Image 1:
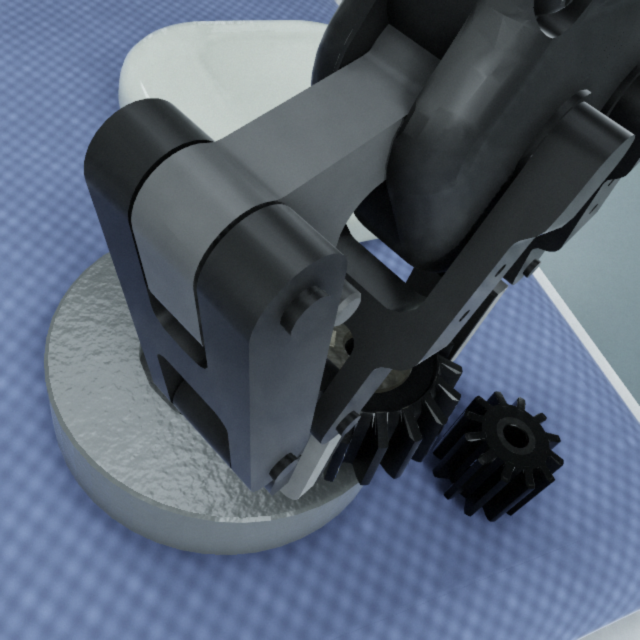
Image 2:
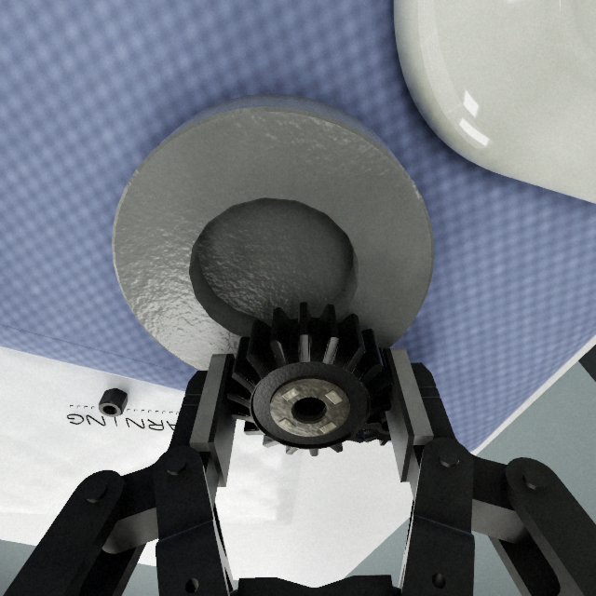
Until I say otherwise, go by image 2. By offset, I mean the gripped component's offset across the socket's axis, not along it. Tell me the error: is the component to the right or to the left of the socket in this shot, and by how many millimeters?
To the right, 12.0 millimeters
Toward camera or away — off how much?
31.9 mm away from the camera.
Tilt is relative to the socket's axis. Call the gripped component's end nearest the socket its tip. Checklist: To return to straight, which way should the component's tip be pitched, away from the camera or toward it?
The tip should be pitched 4° toward the camera.
